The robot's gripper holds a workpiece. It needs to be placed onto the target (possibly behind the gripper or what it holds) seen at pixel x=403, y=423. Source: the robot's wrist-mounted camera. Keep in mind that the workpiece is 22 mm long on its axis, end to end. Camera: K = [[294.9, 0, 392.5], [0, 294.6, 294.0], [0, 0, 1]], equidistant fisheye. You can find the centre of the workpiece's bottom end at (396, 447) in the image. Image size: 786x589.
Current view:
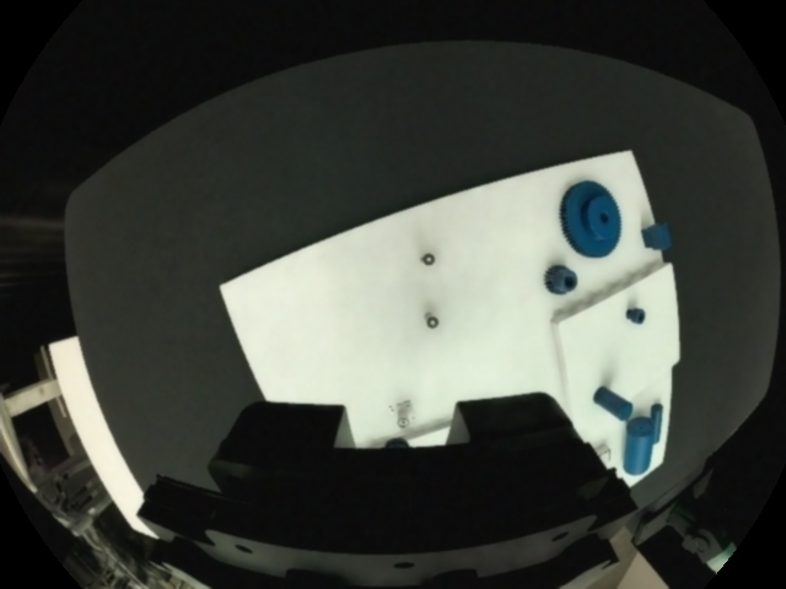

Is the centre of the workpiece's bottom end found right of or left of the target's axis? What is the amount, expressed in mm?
Left, 5 mm
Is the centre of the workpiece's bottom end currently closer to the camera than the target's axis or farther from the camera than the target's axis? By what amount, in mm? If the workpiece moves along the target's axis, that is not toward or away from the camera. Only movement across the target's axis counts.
Closer, 11 mm
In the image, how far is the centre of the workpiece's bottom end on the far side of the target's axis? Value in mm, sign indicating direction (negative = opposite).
-11
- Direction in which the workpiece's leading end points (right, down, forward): [-0.01, -0.14, 0.99]
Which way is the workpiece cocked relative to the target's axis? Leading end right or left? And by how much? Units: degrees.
Unclear from this view: probably between 4° left and 25° right. A closer look or another angle would help.
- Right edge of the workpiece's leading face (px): (409, 446)
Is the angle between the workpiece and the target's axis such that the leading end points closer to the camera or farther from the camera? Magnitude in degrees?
Can't tell exactly from this view: probably between 25° closer and 5° farther. I'd look again from closer, or from another side.
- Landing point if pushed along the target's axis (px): (395, 410)
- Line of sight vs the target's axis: 31°
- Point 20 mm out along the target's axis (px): (404, 438)
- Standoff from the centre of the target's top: 46 mm
